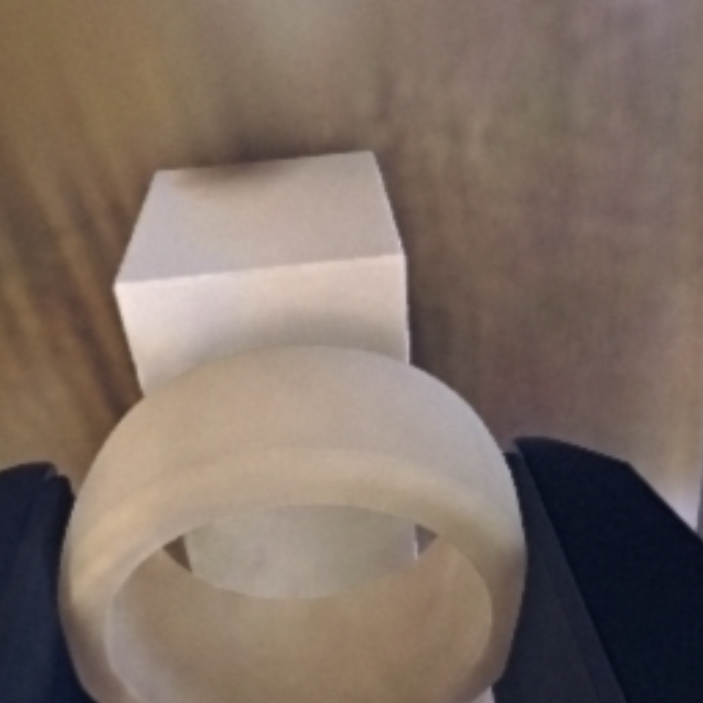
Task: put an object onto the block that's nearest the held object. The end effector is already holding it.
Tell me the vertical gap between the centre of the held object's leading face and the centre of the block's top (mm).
9.8 mm

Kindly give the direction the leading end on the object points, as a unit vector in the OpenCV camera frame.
[-0.08, -0.49, 0.87]

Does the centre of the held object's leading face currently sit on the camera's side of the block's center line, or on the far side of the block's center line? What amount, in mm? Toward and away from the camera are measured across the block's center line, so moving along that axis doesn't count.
camera's side, 8.0 mm

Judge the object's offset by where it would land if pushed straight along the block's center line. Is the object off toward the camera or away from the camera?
toward the camera

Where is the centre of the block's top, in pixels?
(293, 480)

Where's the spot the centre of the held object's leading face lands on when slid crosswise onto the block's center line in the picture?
(295, 549)

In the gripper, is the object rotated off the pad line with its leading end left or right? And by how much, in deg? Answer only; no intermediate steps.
right, 1°

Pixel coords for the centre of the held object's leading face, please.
(301, 497)

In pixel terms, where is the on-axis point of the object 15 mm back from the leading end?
(302, 635)

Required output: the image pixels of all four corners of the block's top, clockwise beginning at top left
(111, 284), (411, 255), (420, 616), (207, 643)

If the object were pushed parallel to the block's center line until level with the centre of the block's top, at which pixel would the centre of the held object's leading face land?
(299, 430)

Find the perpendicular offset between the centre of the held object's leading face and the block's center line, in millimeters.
8.0 mm
